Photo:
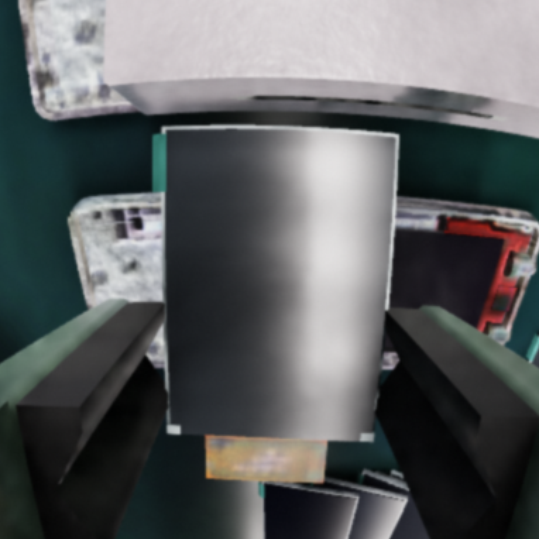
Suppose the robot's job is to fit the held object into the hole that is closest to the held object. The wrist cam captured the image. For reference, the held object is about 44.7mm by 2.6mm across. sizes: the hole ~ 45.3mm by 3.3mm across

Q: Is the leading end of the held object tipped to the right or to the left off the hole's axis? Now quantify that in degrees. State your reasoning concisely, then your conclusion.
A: Leading end at (275, 124)
50 mm back along its center line: (270, 387)
If it were straight, that would be at (273, 389)
The difference has a component of 3.5 px to the left
At about 5.08 px/mm, that's 3.5 / 5.08 = 0.7 mm
Its tail end leans asin(0.7 / 50) = 1° that way, so its leading end points to the right
Answer: right, 1°
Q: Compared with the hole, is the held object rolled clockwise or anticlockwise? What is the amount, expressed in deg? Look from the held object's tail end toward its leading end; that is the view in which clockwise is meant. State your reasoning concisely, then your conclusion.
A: Across its leading end, its midline runs from (152, 127) to (398, 132)
Matched to the hole, that would run from (151, 127) to (397, 132)
So it's rolled about 2° anticlockwise
Answer: anticlockwise, 2°
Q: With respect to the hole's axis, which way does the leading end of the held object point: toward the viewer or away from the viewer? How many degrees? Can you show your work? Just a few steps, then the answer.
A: Leading end at (275, 124)
50 mm back along its center line: (270, 387)
If it were straight, that would be at (273, 389)
The difference has a component of 1.8 px away from the viewer
At about 1.78 px/mm, that's 1.8 / 1.78 = 1.0 mm
Its tail end leans asin(1.0 / 50) = 1° that way, so its leading end points toward the viewer
Answer: toward, 1°
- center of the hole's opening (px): (375, 102)
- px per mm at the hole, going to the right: 5.6
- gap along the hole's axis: 4.6 mm
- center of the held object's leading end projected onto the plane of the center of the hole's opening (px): (275, 100)
